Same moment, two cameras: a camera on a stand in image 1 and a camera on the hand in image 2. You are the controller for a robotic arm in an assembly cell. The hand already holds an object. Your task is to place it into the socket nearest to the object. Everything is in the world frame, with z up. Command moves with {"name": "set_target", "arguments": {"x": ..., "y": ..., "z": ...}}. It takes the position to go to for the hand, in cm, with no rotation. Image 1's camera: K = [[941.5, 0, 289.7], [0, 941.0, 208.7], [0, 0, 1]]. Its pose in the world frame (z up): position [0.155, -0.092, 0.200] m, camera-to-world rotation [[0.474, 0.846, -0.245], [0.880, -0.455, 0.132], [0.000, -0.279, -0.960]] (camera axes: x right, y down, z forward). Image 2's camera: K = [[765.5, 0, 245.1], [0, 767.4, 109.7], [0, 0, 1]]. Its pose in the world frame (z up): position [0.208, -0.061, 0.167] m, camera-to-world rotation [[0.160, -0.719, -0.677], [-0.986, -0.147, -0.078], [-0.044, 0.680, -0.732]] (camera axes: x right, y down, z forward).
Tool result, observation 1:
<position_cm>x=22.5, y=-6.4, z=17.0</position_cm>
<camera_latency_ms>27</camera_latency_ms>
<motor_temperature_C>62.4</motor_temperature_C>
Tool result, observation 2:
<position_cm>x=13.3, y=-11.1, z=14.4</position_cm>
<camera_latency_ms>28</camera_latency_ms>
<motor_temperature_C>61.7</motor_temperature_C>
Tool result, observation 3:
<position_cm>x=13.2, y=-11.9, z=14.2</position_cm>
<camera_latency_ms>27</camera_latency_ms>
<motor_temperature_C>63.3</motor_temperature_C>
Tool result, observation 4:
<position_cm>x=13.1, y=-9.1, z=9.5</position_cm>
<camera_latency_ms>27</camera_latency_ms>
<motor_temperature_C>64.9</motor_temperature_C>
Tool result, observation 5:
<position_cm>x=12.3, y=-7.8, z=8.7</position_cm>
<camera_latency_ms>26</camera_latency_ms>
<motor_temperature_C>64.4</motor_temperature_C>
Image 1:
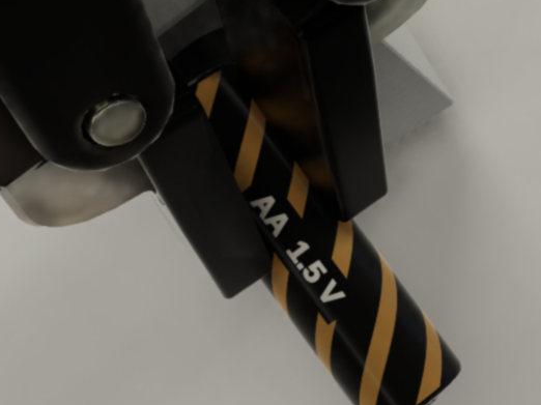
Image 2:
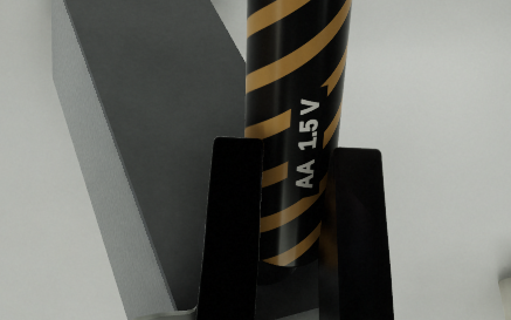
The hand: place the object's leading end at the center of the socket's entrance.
{"name": "set_target", "arguments": {"x": 12.0, "y": -7.3, "z": 8.7}}

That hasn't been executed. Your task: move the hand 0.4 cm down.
{"name": "set_target", "arguments": {"x": 12.3, "y": -7.8, "z": 8.3}}
